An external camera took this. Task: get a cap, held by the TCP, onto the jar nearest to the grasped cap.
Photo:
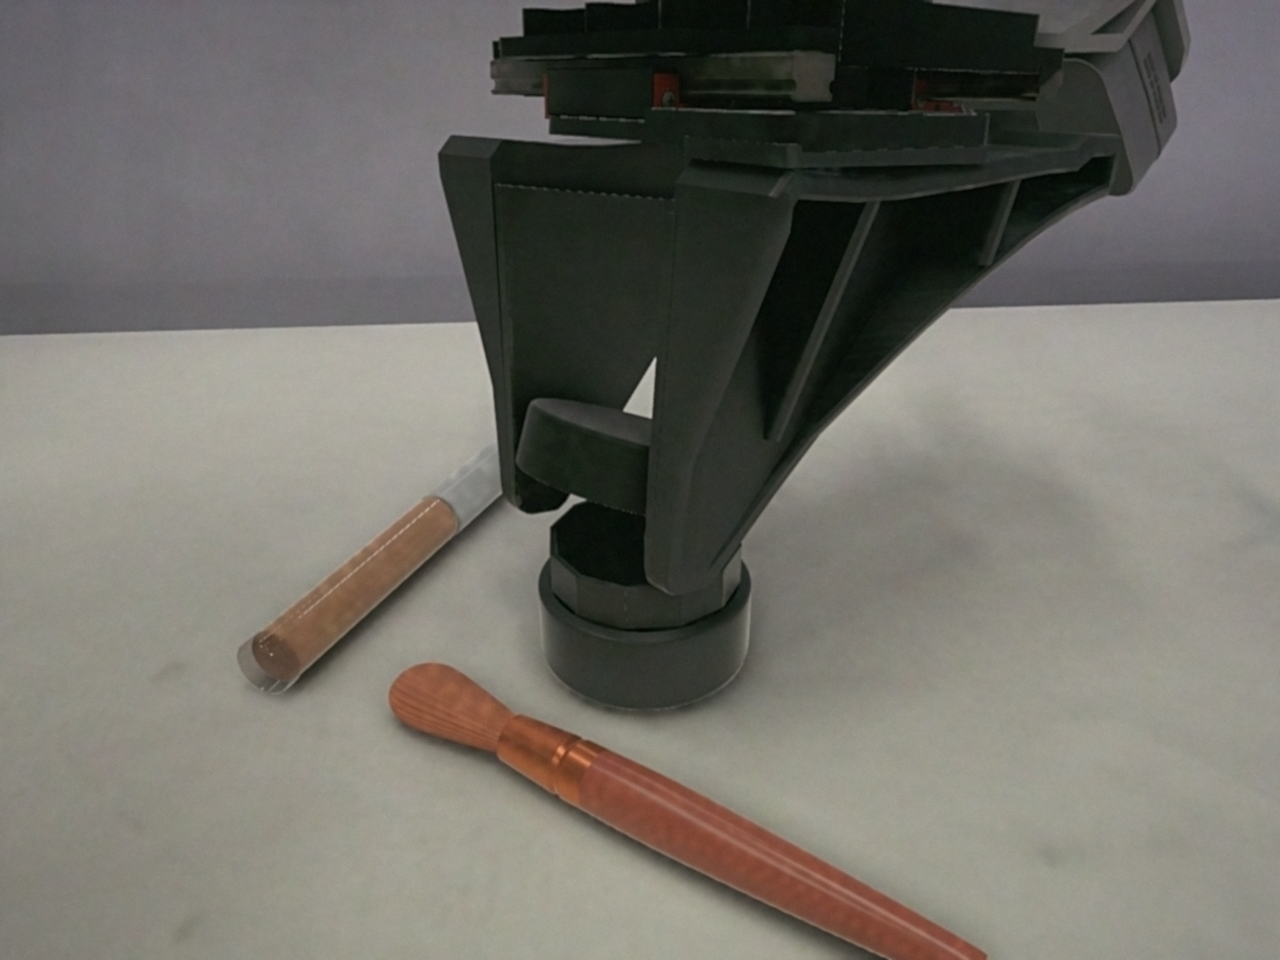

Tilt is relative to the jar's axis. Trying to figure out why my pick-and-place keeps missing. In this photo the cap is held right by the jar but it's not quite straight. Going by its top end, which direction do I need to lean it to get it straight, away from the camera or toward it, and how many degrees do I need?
Toward the camera, 18.1°

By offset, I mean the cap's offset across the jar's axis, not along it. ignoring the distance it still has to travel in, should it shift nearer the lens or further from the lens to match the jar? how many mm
nearer the lens, 0.7 mm

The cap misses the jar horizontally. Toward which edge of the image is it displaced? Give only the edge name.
left

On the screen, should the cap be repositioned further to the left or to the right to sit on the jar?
It should be repositioned further to the right.

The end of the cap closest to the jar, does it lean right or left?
It leans left.

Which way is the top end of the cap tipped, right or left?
It's tipped right.
